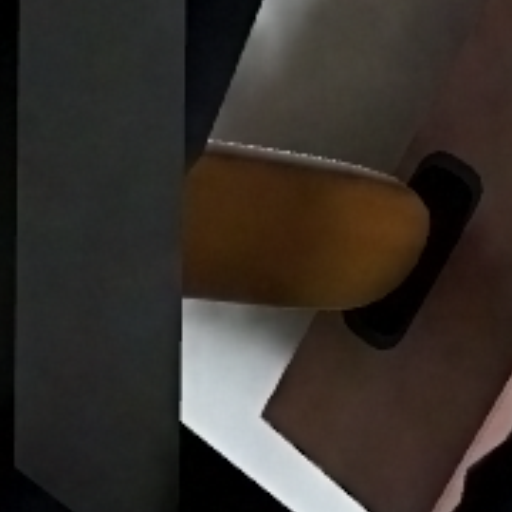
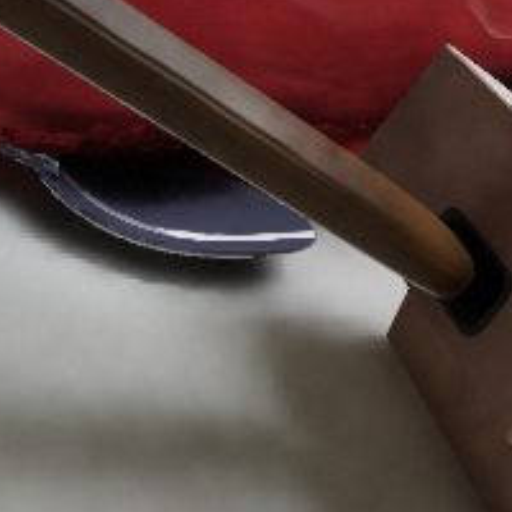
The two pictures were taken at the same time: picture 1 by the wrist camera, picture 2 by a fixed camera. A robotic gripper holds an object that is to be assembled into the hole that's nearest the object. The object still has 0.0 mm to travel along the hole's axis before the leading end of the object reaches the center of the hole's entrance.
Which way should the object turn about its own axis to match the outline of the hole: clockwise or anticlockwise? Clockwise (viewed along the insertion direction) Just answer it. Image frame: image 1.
Anticlockwise

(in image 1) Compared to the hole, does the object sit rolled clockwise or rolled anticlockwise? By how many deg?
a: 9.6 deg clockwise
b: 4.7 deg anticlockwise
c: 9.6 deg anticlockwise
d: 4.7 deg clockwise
d

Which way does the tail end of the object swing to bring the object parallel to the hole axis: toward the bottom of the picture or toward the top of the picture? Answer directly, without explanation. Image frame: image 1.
Up

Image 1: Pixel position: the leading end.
[408, 250]

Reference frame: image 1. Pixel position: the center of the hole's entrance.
[410, 250]

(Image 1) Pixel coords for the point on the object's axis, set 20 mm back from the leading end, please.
[299, 233]

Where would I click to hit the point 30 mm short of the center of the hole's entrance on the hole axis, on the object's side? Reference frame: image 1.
[245, 202]

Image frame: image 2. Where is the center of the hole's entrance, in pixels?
[460, 268]

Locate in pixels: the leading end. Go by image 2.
[459, 270]

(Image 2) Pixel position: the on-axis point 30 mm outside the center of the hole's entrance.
[299, 164]

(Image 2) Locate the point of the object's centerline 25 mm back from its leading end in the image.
[335, 186]

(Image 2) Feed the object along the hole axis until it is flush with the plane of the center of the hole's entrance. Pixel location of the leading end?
[459, 270]

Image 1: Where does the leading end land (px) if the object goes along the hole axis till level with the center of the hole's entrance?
[409, 250]
